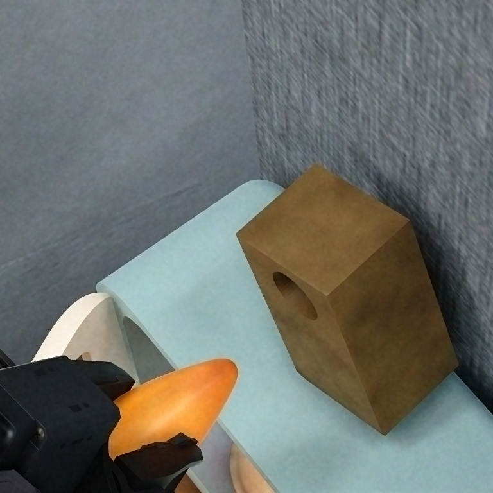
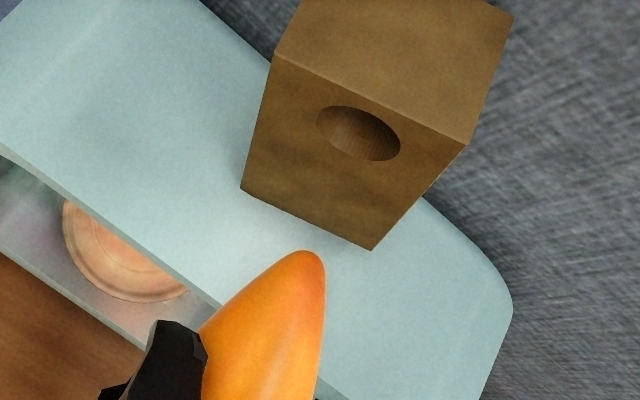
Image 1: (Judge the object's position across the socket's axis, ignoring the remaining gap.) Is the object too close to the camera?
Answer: No.
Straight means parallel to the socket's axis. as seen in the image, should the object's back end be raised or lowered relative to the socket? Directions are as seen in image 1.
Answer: it should be lowered.
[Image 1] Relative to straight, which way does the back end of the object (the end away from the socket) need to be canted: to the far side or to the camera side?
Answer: Camera side
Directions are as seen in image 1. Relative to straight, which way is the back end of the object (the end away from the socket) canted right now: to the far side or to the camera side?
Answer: Far side
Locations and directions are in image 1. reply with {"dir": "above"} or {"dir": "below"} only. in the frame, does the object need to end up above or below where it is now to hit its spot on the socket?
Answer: {"dir": "above"}
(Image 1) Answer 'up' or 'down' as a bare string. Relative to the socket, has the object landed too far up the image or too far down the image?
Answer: down
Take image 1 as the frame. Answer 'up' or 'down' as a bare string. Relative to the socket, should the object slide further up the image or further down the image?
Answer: up
